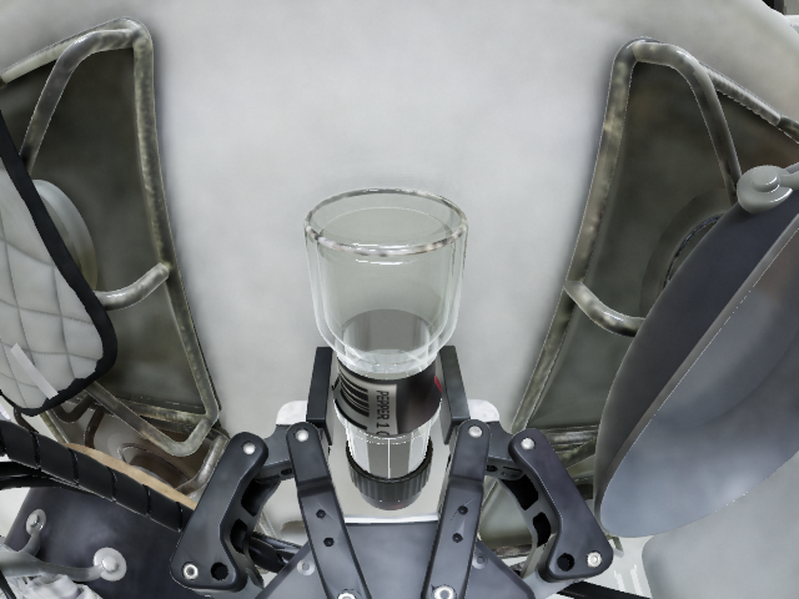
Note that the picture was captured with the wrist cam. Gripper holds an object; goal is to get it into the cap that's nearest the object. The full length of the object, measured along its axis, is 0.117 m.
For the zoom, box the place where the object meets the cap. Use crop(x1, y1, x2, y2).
crop(170, 120, 630, 580)
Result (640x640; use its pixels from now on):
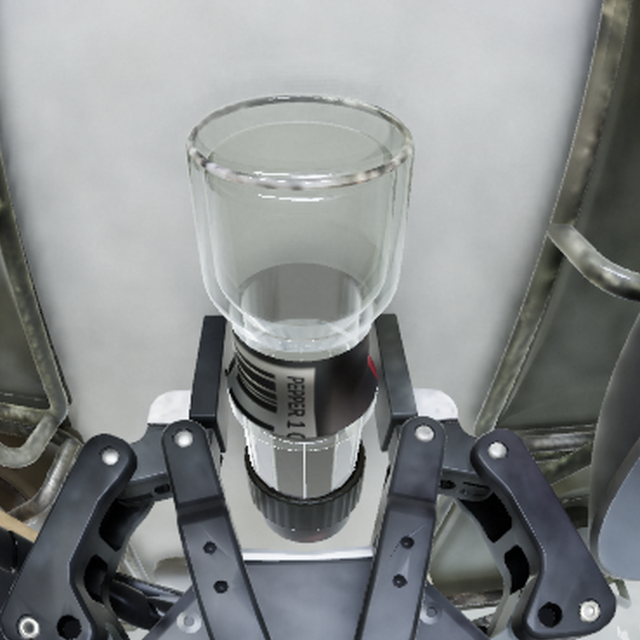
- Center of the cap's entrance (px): (304, 453)
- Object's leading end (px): (303, 452)
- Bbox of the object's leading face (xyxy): [251, 411, 356, 499]
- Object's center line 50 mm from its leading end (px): (302, 357)
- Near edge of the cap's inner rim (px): (305, 500)
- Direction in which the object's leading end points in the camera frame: [-0.02, 0.81, 0.58]
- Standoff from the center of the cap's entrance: 3.5 mm
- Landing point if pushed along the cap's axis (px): (303, 458)
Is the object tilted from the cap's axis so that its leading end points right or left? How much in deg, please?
0 deg
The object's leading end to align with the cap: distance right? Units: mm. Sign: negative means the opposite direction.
0.4
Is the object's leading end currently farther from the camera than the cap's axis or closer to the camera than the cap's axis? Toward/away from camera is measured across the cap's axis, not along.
Closer
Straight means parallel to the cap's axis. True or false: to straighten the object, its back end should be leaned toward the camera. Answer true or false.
false
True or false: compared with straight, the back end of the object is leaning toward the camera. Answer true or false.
true
